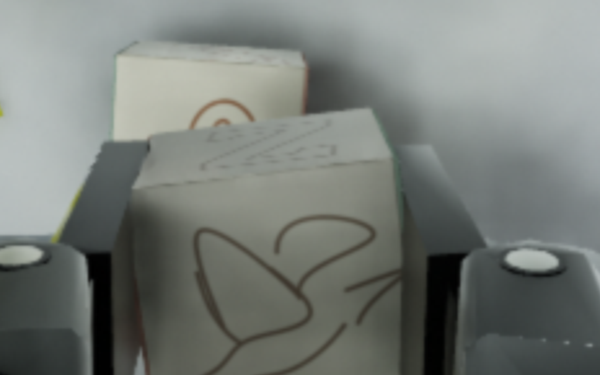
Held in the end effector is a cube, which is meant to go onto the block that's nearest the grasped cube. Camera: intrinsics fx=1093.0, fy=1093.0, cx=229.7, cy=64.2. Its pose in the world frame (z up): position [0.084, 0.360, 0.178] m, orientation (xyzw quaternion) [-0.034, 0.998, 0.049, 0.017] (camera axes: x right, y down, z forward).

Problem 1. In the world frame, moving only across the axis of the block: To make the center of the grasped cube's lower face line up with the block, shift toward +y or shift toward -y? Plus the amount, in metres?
0.005 m -y

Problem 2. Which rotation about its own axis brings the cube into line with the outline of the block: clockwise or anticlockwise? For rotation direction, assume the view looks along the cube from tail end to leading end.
clockwise

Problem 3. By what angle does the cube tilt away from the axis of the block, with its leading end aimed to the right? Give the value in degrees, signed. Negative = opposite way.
0

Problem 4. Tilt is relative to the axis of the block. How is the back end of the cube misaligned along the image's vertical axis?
Tilted down

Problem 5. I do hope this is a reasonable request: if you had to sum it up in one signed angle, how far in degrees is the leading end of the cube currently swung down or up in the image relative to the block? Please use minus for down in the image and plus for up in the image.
+3°

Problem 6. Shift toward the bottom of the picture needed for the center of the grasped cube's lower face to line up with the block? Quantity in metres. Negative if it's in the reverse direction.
-0.006

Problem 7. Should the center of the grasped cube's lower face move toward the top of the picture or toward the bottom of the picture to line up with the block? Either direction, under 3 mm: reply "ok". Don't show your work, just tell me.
up

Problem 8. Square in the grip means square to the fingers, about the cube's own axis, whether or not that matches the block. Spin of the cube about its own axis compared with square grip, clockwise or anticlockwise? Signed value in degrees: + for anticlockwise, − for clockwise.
8

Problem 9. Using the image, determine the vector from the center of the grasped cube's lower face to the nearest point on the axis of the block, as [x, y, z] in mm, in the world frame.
[11.2, -5.0, 0.0]

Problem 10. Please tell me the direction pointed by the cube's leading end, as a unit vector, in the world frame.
[0.00, -0.05, -1.00]
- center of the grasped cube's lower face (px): [274, 226]
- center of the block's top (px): [205, 154]

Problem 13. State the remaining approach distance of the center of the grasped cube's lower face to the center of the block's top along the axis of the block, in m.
Can't tell exactly from nearly end-on: probably 0.018 to 0.036 m. A side view would settle it.
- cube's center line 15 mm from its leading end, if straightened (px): [275, 255]
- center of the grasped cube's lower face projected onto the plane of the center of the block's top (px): [274, 190]
